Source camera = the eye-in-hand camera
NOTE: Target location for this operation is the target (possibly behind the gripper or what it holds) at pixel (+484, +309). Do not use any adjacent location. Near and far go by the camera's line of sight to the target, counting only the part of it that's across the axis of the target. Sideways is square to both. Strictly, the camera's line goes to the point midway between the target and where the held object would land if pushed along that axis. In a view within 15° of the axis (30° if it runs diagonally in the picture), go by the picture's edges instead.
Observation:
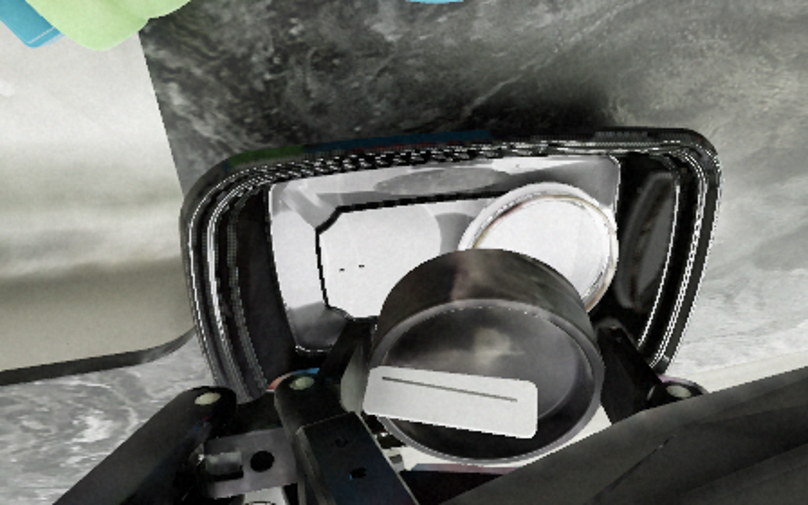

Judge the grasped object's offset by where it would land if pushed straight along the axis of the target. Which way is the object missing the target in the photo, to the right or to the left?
It's missing it to the left.
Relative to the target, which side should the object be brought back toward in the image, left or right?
Right
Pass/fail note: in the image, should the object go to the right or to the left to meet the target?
To the right
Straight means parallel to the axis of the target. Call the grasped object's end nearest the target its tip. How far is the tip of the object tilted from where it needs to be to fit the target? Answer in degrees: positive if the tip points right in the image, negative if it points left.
+16°
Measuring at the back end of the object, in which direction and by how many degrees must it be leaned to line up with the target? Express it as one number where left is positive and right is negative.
-16°
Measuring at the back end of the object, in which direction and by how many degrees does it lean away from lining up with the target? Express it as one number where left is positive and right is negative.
+16°
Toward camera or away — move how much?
16.5 mm away from the camera.
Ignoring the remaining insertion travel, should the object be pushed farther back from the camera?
Yes.
